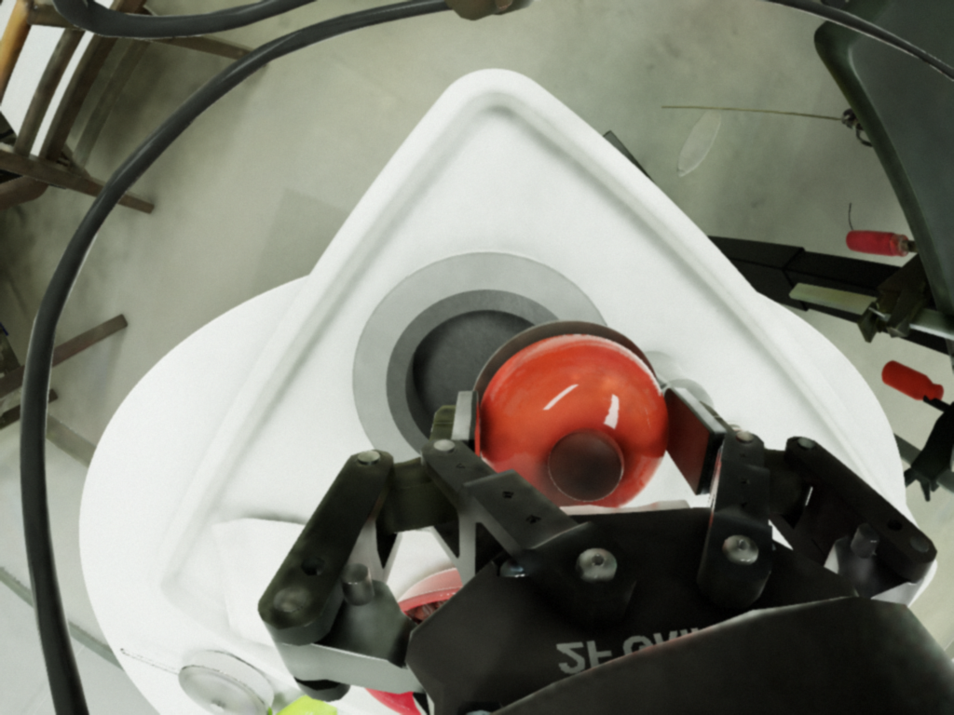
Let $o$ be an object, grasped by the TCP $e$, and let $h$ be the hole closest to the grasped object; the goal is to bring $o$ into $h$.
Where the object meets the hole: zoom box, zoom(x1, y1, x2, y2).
zoom(360, 190, 820, 650)
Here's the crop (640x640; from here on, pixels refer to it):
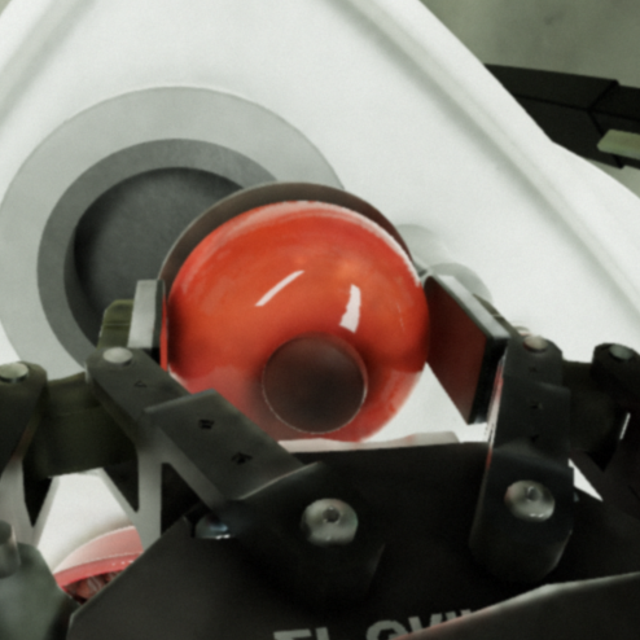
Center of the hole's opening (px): [176, 279]
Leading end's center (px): [287, 310]
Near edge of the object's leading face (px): [258, 183]
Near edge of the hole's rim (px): [145, 171]
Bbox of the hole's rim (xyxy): [63, 167, 287, 378]
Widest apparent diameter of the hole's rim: 224 px
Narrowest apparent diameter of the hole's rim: 210 px
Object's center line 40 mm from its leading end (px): [316, 387]
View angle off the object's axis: 26°
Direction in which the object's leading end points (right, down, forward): [0.02, -0.30, 0.95]
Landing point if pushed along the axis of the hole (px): [264, 259]
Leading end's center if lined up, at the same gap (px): [179, 334]

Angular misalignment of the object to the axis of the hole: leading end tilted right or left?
Right

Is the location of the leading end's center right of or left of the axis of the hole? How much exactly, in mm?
Right, 29.6 mm

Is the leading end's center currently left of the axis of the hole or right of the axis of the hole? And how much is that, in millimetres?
Right, 29.6 mm
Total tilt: 2°
